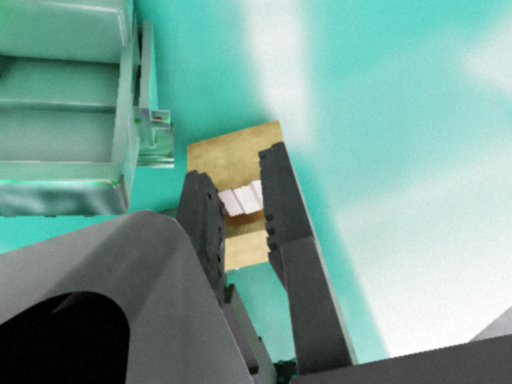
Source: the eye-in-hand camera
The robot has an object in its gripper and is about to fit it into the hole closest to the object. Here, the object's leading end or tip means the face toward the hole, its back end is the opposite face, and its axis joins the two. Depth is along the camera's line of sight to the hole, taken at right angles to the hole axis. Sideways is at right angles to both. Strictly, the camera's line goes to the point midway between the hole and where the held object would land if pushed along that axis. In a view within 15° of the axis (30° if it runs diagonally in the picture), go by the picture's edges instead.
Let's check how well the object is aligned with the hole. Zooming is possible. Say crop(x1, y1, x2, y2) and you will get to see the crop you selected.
crop(150, 130, 330, 310)
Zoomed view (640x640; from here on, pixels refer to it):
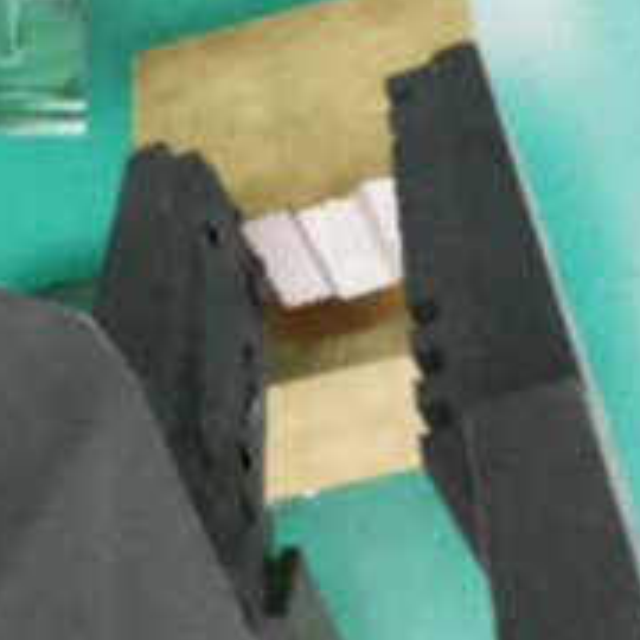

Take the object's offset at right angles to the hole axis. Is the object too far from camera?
No

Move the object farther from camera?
Yes

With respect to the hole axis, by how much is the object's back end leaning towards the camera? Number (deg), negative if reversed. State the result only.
-14

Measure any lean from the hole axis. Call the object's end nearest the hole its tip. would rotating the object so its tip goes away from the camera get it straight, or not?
yes
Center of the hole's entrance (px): (341, 295)
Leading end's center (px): (377, 276)
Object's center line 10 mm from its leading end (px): (333, 191)
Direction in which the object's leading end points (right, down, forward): [0.34, 0.70, 0.63]
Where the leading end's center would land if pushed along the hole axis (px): (411, 346)
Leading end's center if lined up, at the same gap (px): (303, 223)
